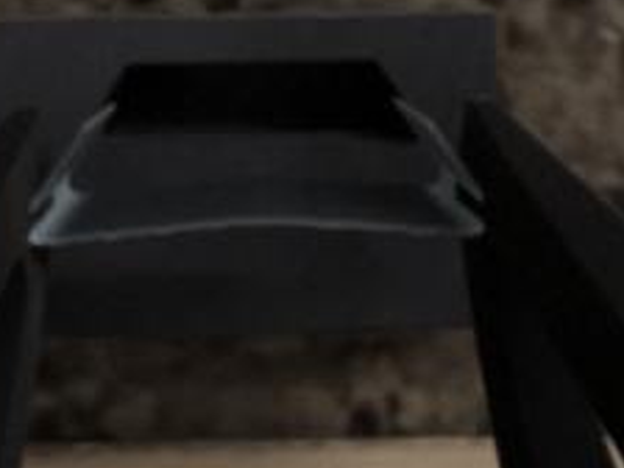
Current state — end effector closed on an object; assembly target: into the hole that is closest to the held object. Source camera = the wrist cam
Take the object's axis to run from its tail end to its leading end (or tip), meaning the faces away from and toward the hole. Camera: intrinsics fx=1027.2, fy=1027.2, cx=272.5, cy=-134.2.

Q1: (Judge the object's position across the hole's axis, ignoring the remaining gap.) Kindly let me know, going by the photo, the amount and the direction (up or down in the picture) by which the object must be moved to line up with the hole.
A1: Up, 2 mm
